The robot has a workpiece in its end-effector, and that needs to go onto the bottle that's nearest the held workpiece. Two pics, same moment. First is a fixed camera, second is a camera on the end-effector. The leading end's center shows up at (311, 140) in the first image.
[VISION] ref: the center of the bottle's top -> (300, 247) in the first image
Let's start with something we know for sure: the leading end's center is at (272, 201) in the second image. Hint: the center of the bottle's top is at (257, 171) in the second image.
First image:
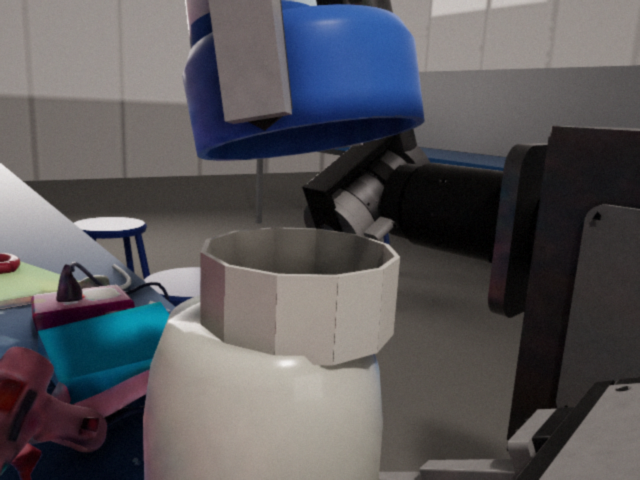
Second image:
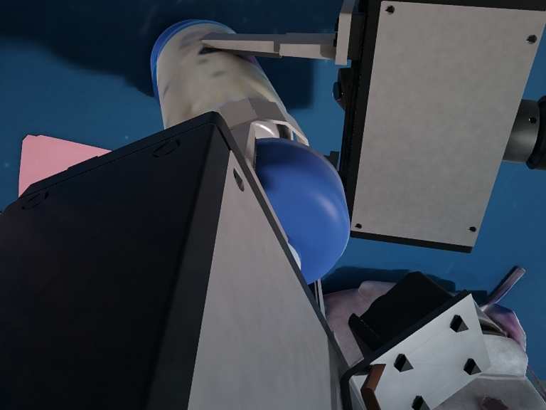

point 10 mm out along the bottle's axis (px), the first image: (301, 211)
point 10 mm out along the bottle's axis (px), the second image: (262, 182)
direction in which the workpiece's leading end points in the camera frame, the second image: [0.03, -0.57, 0.82]
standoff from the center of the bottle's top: 29.0 mm
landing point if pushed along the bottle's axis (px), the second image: (258, 166)
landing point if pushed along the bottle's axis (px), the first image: (306, 246)

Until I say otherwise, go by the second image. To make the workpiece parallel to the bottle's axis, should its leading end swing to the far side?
no

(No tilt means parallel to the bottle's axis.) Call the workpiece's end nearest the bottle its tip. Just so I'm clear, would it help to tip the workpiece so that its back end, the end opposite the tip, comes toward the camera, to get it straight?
No

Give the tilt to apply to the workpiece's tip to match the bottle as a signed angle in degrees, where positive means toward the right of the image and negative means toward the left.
-14°

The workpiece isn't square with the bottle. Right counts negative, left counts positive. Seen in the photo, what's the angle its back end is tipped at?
14°

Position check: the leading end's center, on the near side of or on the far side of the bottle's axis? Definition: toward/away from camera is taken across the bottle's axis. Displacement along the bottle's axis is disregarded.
near side

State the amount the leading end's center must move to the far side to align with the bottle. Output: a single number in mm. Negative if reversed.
2.1

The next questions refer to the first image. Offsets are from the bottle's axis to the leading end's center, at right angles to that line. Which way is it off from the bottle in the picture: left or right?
Right

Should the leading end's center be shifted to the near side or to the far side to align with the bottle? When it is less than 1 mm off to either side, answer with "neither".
near side

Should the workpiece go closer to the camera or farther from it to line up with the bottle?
Closer
